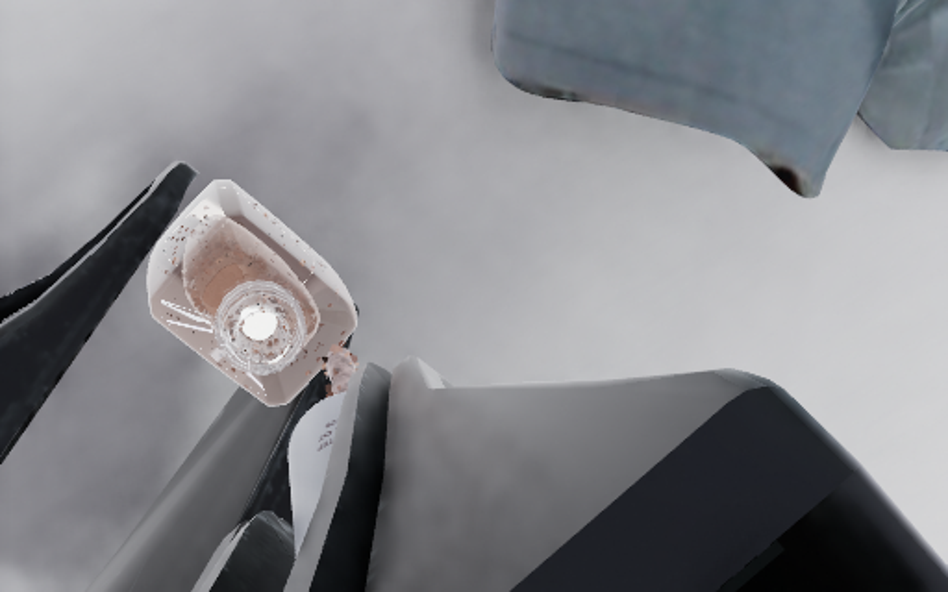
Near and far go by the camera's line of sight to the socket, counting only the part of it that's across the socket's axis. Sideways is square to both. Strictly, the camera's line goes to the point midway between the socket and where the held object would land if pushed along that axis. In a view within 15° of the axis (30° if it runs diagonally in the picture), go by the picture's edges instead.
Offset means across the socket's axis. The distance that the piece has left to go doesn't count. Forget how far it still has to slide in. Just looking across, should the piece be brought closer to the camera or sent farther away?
closer

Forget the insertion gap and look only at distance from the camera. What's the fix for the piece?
Move it toward the camera.

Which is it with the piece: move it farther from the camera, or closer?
Move it closer to the camera, 4.2 mm.

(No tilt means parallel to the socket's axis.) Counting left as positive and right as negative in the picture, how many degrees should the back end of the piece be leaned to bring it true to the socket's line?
-7°

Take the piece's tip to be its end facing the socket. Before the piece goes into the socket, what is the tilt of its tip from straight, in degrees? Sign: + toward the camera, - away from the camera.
+4°

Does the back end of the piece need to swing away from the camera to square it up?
No

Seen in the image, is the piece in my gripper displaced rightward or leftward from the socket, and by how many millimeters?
Rightward, 7.6 mm

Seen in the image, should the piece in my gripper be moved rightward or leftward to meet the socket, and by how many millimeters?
Leftward, 7.6 mm
